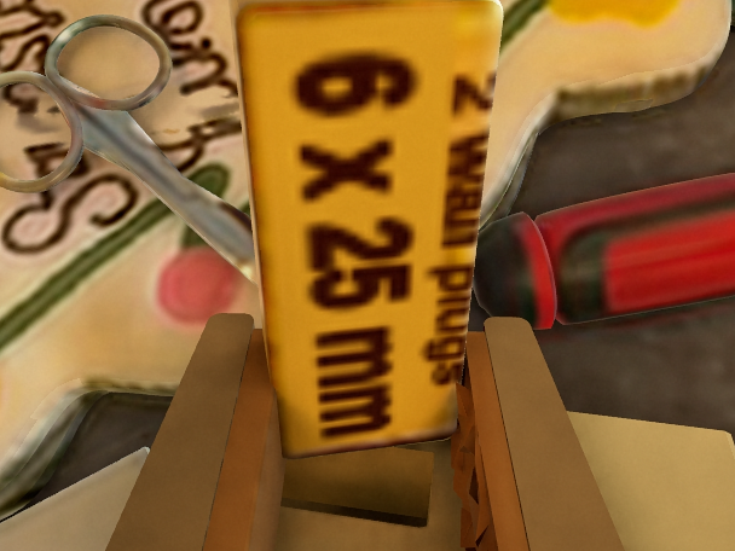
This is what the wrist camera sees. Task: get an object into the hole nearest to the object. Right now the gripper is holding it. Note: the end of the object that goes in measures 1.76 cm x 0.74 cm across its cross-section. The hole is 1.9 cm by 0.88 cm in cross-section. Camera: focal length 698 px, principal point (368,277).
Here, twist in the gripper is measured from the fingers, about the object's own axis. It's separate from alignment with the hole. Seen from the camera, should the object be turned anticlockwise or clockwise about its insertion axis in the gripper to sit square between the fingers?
Clockwise
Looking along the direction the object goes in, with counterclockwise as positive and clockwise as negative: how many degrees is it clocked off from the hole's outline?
20°
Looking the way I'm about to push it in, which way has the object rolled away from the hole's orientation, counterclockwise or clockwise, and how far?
Counterclockwise, 20°.
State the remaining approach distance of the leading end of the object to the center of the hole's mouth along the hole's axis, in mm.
3.2 mm
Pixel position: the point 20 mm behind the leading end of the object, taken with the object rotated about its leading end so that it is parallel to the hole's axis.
(363,260)
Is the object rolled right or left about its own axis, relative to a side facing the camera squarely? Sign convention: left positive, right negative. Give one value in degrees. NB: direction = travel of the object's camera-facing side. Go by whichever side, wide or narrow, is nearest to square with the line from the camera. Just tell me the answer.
-11
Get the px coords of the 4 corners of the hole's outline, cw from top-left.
(254,428), (436,452), (428,528), (227,499)
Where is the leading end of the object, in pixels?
(361,425)
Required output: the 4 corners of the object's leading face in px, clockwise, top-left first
(270,409), (437,388), (457,441), (276,466)
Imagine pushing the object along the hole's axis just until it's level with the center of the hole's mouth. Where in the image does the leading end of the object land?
(361,447)
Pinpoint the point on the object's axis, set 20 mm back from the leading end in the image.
(364,259)
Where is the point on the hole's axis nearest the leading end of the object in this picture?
(334,453)
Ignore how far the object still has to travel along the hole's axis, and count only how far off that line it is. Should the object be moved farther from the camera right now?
No
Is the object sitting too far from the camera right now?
Yes
